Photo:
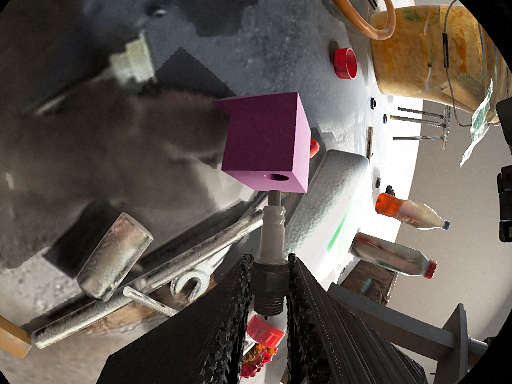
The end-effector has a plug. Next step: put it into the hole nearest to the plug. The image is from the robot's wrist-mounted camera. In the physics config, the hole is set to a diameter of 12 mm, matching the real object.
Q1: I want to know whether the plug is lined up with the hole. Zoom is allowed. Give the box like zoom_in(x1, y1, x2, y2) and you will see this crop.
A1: zoom_in(210, 150, 340, 280)
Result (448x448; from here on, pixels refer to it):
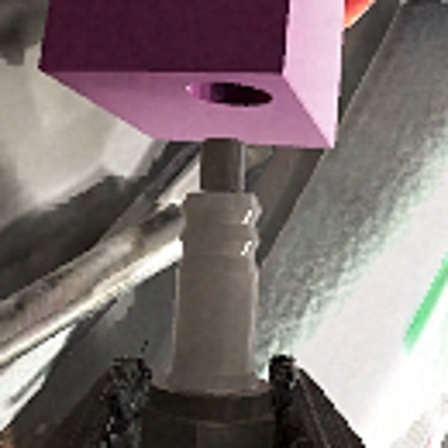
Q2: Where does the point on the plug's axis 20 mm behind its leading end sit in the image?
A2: (216, 293)
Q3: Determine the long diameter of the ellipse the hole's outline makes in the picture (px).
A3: 87
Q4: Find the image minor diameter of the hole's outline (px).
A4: 23
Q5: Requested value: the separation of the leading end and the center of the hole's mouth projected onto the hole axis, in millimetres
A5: 7.4
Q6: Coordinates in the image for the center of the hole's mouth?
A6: (229, 94)
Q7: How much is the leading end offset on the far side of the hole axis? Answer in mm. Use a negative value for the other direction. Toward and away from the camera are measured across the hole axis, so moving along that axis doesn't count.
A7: -4.6
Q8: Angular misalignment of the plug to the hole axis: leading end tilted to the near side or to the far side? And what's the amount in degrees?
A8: 5 deg to the near side
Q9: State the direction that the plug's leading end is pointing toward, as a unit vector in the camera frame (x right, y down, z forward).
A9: [0.05, -0.99, 0.10]
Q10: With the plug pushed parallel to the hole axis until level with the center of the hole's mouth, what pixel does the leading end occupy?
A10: (229, 85)
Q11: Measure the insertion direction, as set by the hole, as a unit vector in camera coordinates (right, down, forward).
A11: [0.13, -0.97, 0.18]
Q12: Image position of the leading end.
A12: (223, 139)
